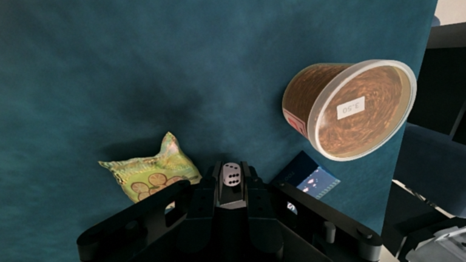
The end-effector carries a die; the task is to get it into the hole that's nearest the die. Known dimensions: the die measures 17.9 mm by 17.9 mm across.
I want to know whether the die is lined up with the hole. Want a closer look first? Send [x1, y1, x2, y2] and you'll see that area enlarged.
[180, 130, 280, 230]
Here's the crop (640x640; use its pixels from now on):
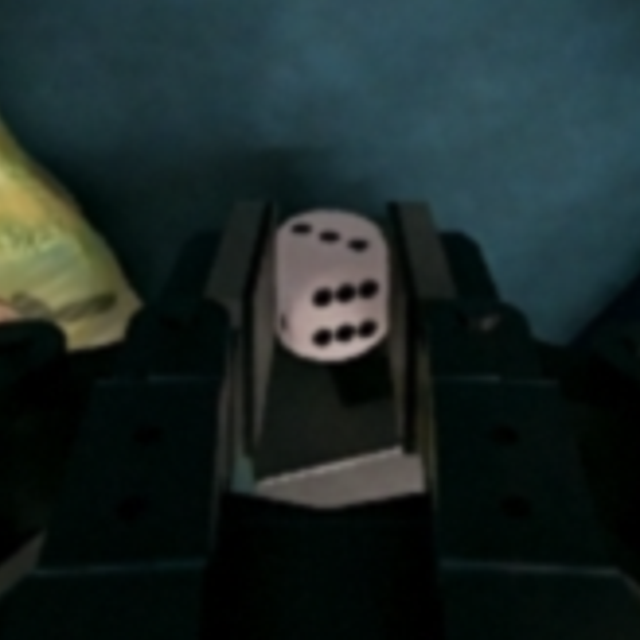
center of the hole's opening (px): (378, 356)
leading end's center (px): (328, 327)
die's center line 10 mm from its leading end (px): (329, 277)
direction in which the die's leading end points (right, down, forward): [-0.01, 0.95, 0.30]
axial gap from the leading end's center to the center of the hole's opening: 10.4 mm
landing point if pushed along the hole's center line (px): (328, 371)
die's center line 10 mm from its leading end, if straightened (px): (328, 283)
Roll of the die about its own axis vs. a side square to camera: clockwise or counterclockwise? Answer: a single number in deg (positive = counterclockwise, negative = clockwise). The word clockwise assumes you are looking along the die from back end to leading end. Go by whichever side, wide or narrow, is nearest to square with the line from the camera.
17
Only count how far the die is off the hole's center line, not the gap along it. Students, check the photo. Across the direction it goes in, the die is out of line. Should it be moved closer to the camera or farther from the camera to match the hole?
Farther
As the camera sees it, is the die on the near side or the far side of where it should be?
the near side
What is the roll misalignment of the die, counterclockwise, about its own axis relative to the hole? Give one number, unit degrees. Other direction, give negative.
2
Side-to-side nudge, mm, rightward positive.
8.8 mm
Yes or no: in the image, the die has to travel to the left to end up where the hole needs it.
No
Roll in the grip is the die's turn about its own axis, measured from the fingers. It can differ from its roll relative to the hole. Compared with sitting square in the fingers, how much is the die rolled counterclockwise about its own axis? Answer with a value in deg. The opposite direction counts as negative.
18
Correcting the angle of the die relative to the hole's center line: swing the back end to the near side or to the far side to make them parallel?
near side
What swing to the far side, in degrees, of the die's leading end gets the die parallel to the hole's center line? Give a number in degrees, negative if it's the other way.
9
